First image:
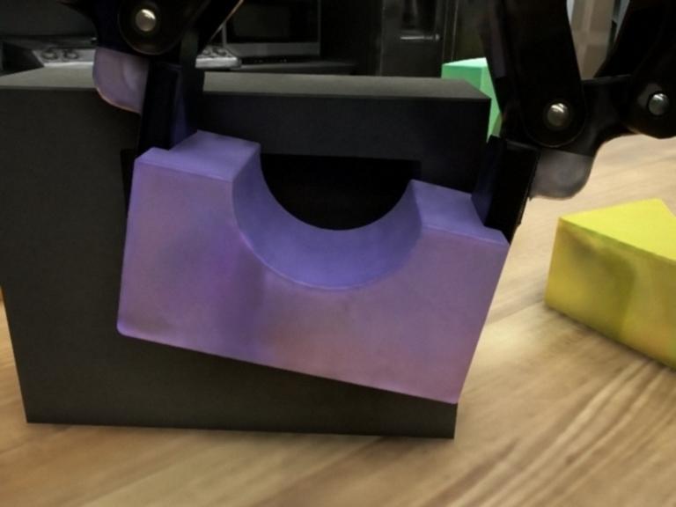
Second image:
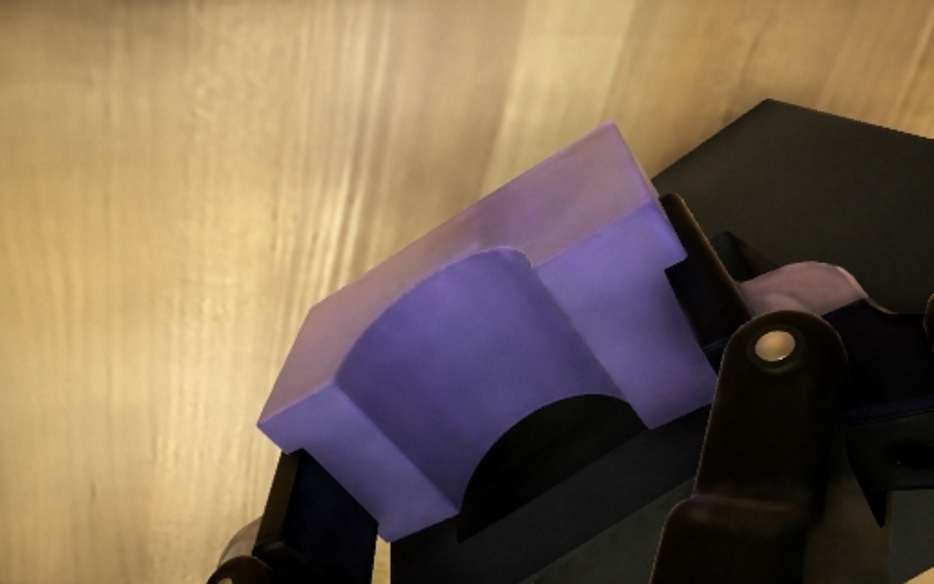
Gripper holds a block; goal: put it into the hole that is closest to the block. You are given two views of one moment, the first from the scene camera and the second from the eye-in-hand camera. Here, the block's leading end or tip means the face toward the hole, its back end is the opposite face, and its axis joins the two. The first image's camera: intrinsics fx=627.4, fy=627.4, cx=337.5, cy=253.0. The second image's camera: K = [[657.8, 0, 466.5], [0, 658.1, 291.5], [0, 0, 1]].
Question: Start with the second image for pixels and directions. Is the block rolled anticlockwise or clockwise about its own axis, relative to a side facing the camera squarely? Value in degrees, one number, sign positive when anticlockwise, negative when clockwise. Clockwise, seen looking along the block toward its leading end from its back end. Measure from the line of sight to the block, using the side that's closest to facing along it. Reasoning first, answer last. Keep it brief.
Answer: Across its leading end, its midline runs from [399, 473] to [728, 313]
Square to the camera, that would run from [400, 518] to [697, 283]
So it's rolled about 21° clockwise
Final answer: -21

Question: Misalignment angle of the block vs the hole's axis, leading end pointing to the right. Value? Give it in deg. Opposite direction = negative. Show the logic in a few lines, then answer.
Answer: Leading end at [548, 400]
30 mm back along its center line: [463, 292]
If it were straight, that would be at [461, 292]
The difference has a component of 1.9 px to the right
At about 5.47 px/mm, that's 1.9 / 5.47 = 0.3 mm
Its back end leans asin(0.3 / 30) = 1° that way, so its leading end points to the left
Final answer: -1

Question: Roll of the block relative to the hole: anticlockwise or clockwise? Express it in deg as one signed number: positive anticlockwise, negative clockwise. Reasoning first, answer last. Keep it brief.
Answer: Across its leading end, its midline runs from [399, 473] to [728, 313]
Matched to the hole, that would run from [397, 497] to [713, 294]
So it's rolled about 11° clockwise
Final answer: -11

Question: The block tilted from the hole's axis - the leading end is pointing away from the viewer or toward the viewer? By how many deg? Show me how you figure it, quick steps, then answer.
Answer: Leading end at [548, 400]
30 mm back along its center line: [463, 292]
If it were straight, that would be at [461, 292]
The difference has a component of 1.1 px toward the viewer
At about 2.09 px/mm, that's 1.1 / 2.09 = 0.5 mm
Its back end leans asin(0.5 / 30) = 1° that way, so its leading end points away from the viewer
Final answer: 1° away
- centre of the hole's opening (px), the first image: [270, 228]
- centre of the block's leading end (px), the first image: [316, 232]
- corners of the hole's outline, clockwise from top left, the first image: [118, 148], [422, 157], [411, 302], [133, 293]
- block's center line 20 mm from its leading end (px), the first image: [309, 260]
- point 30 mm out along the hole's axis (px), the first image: [253, 273]
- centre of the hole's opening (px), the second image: [604, 373]
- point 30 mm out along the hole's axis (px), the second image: [522, 262]
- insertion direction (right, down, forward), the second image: [0.58, 0.72, 0.38]
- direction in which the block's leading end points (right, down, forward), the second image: [0.57, 0.72, 0.40]
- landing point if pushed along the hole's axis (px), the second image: [554, 407]
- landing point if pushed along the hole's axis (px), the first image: [316, 229]
